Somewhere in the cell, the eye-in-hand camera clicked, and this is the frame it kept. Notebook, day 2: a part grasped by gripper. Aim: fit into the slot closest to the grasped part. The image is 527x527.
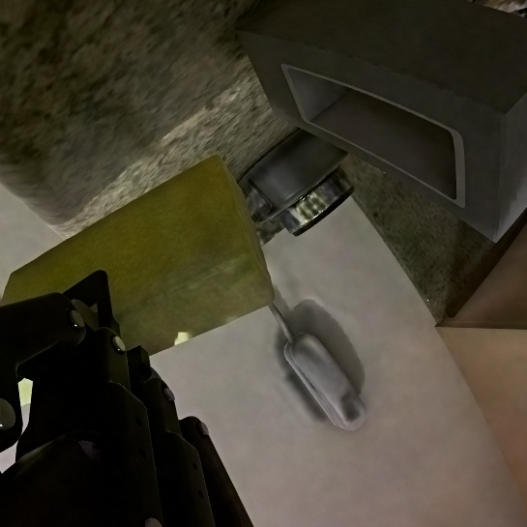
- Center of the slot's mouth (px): (366, 123)
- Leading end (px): (246, 214)
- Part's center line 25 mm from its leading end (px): (184, 245)
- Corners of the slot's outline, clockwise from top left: (285, 65), (454, 132), (456, 201), (306, 120)
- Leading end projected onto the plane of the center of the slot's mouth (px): (338, 140)
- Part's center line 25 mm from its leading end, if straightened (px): (190, 259)

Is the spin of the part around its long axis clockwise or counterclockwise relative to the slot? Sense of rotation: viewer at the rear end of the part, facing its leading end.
Counterclockwise

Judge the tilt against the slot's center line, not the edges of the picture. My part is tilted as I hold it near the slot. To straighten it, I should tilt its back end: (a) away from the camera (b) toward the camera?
b

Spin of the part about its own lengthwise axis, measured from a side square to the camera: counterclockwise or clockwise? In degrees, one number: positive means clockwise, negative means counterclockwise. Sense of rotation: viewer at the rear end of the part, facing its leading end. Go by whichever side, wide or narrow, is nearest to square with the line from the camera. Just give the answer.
+34.2

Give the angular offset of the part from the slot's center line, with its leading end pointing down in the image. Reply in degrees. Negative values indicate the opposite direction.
+12.2

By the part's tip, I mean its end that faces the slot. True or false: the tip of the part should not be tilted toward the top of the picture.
False

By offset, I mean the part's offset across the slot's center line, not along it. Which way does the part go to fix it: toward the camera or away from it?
Toward the camera, 23.7 mm.
